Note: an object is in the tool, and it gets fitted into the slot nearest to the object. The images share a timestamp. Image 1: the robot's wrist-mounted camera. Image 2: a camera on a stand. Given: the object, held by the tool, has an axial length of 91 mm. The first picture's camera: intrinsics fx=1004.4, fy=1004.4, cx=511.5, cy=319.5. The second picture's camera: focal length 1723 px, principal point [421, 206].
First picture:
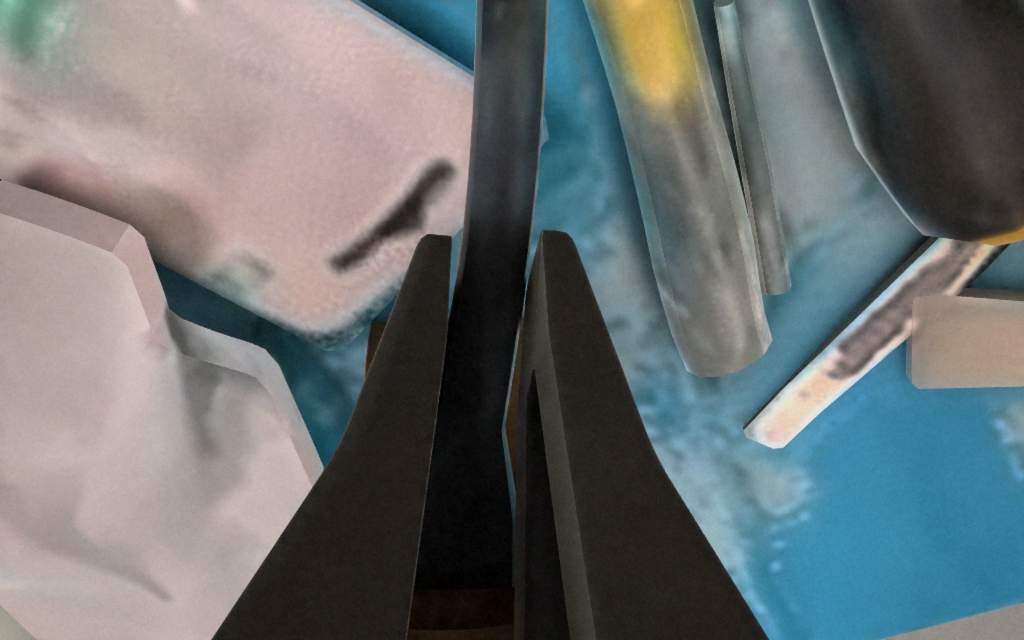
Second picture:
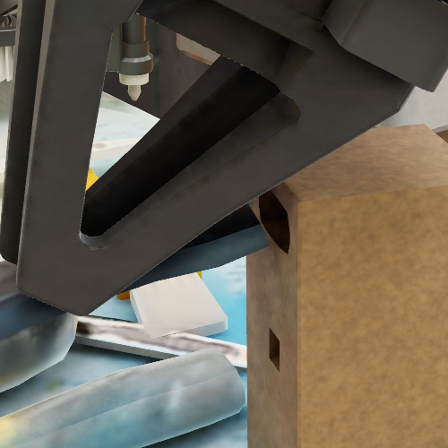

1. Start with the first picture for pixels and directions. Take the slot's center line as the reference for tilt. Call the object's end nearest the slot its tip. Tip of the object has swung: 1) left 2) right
1
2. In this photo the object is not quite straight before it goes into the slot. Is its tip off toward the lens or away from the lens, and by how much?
Toward the lens, 20°
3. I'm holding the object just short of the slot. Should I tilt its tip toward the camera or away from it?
Away from the camera.
